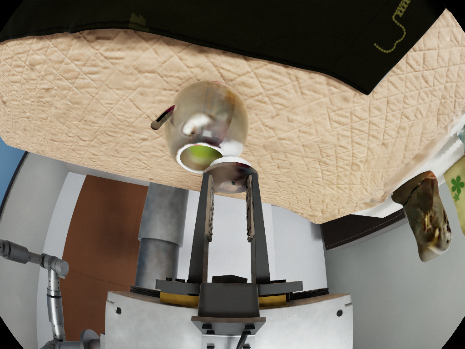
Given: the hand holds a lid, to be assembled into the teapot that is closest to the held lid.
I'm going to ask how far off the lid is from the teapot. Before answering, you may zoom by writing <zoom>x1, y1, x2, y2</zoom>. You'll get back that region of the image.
<zoom>140, 100, 290, 250</zoom>
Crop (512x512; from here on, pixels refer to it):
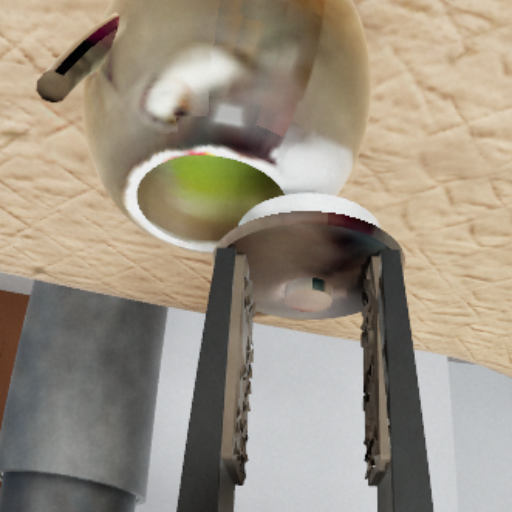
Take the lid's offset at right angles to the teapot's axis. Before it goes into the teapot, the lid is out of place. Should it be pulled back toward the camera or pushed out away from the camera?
Pushed out
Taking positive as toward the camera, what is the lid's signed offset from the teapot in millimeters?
+4.9 mm
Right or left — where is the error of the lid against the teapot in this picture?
Right
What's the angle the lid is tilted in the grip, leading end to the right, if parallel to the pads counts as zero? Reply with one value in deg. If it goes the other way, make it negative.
0
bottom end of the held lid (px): (309, 237)
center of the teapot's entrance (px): (211, 205)
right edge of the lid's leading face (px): (380, 242)
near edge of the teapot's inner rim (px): (210, 154)
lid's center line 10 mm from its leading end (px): (308, 273)
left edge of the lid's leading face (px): (236, 232)
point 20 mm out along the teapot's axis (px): (203, 272)
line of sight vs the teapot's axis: 54°
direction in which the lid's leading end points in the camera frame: [0.01, -0.85, 0.53]
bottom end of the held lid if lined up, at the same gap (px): (206, 241)
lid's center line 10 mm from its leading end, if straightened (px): (308, 272)
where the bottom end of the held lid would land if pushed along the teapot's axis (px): (309, 201)
